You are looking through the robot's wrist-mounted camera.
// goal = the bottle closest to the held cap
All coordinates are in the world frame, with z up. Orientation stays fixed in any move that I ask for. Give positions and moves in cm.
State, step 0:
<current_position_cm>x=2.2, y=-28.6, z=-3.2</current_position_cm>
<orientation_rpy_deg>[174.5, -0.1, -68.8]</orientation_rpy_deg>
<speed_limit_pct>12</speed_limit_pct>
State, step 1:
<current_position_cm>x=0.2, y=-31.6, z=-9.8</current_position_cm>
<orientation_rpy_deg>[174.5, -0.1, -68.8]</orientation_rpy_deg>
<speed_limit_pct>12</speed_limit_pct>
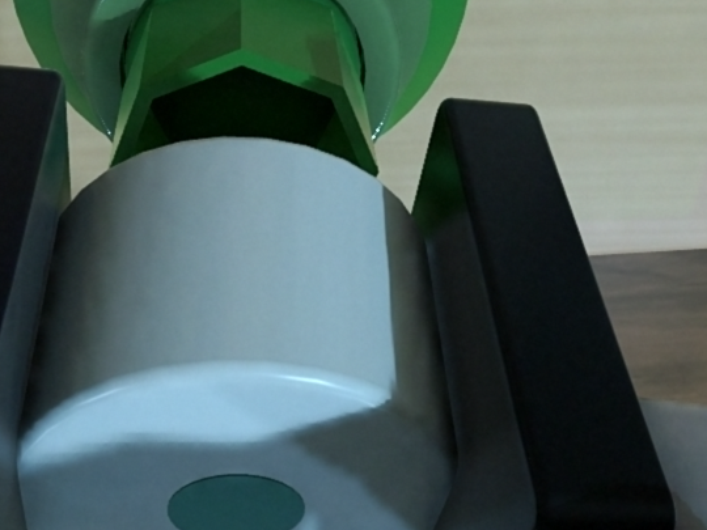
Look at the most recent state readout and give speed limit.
12%
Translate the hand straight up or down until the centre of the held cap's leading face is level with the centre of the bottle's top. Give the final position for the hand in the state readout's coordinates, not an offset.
x=0.2, y=-31.6, z=-11.3
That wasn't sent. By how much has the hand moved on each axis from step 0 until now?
x=-2.0, y=-3.0, z=-6.6
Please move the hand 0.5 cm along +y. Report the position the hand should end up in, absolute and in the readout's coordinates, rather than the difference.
x=0.2, y=-31.1, z=-9.8
